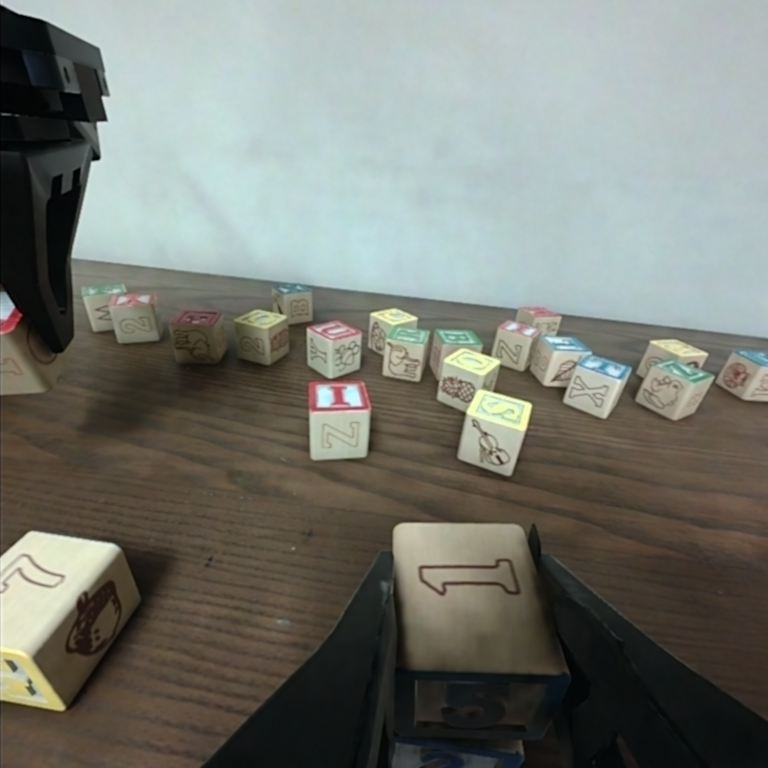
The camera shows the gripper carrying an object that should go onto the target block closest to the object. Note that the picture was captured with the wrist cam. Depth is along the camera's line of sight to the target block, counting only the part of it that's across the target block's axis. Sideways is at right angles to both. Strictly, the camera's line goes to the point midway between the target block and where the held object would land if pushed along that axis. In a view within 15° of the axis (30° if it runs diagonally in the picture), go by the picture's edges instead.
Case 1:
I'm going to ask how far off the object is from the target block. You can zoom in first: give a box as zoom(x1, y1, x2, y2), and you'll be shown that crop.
zoom(320, 468, 620, 768)
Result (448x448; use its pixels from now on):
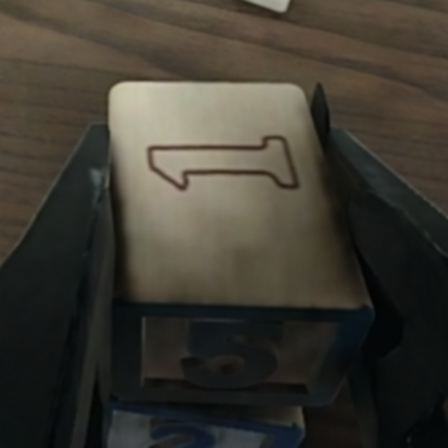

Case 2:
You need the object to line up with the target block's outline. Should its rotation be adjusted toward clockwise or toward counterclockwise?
It should be adjusted toward clockwise.

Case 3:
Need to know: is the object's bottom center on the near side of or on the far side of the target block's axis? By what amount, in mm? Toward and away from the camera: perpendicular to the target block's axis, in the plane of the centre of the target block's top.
0 mm

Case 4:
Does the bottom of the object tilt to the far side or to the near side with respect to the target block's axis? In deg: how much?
far side, 5°

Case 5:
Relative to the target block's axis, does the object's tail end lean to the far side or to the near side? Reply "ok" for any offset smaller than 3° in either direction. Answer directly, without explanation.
near side

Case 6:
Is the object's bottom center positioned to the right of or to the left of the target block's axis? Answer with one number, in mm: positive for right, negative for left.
1

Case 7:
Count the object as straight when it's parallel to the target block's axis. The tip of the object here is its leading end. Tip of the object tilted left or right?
Right

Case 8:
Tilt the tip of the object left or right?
Left

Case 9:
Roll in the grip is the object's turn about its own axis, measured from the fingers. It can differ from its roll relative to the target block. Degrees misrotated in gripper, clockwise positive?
-2°

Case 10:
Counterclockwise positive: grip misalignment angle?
+2°

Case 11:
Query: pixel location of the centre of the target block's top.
[198, 293]

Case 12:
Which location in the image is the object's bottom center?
[206, 281]

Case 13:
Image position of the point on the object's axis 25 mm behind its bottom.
[218, 195]

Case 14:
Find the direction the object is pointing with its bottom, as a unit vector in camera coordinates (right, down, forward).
[0.04, 0.85, 0.52]

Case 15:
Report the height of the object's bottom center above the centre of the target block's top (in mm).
4 mm

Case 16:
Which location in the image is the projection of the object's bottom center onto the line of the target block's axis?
[201, 281]

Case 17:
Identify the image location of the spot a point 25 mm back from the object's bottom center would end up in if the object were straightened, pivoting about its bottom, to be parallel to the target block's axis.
[237, 188]

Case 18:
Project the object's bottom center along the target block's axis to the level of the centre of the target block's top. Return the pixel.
[202, 293]

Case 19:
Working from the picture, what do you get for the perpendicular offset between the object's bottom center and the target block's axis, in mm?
1 mm
